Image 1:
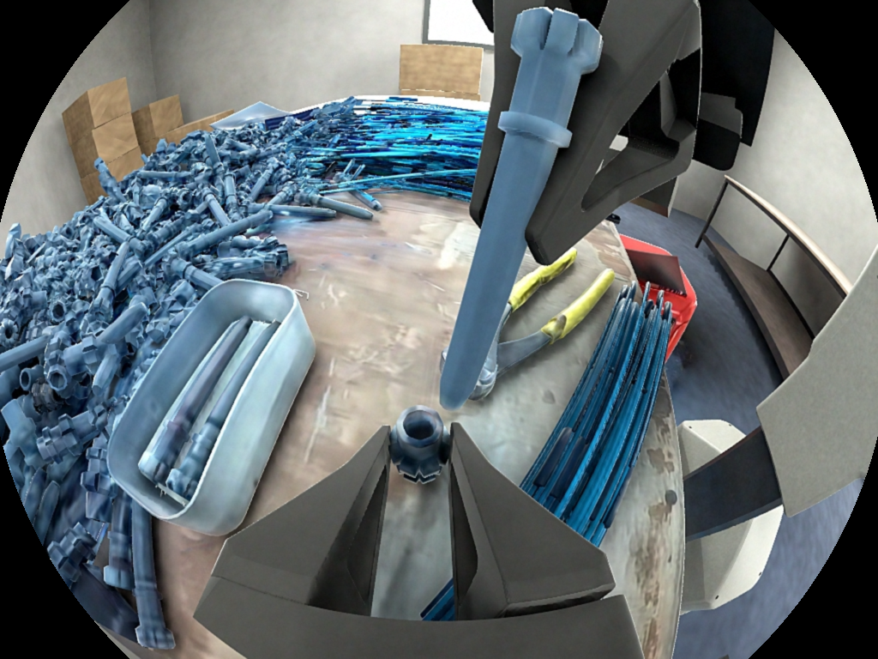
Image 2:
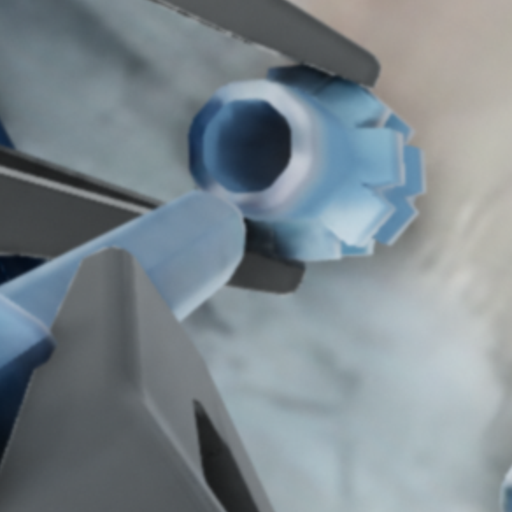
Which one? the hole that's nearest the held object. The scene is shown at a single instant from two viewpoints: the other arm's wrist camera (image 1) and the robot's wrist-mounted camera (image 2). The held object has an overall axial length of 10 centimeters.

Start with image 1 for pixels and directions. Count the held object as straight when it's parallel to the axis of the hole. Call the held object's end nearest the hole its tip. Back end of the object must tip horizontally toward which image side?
Left
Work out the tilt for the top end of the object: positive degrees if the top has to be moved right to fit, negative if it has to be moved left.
-7°
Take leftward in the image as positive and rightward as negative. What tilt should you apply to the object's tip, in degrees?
-7°
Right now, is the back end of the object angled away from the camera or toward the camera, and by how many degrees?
Away from the camera, 14 degrees
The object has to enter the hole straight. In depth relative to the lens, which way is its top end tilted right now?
Away from the lens
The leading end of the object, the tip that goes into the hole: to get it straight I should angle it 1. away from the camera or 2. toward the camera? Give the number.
1
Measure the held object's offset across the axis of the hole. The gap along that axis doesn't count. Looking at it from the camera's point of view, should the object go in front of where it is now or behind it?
front
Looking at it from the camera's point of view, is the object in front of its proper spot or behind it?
behind
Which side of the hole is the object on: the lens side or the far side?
the far side
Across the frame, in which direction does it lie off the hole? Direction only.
right
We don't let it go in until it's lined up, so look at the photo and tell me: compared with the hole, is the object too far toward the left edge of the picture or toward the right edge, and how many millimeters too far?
Toward the right edge, 8.6 mm
